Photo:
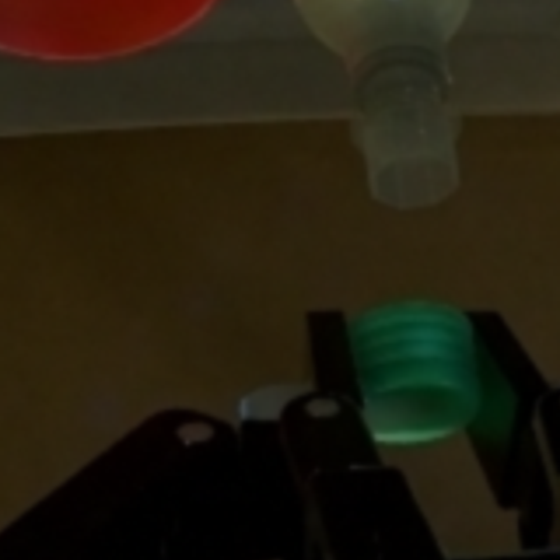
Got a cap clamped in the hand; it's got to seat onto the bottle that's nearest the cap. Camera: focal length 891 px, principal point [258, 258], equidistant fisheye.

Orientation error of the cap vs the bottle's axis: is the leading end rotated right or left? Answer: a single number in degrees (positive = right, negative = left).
-1
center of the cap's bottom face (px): [405, 335]
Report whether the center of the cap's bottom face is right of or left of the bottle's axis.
left
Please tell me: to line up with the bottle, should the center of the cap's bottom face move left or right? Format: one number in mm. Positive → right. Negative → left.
+5.5
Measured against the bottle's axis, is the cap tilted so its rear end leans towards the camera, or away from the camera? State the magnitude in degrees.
towards, 2 deg
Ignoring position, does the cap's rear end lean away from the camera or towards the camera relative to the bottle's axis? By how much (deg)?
towards, 2 deg
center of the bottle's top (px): [414, 181]
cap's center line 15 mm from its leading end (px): [412, 408]
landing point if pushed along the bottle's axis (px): [387, 176]
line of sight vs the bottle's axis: 53 deg
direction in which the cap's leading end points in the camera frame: [-0.01, -0.82, 0.57]
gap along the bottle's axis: 37.8 mm
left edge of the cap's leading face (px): [336, 344]
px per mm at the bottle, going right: 4.7
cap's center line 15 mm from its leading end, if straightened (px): [411, 409]
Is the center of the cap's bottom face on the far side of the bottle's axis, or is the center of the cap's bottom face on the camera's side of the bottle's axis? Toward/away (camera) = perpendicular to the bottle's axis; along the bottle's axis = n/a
camera's side
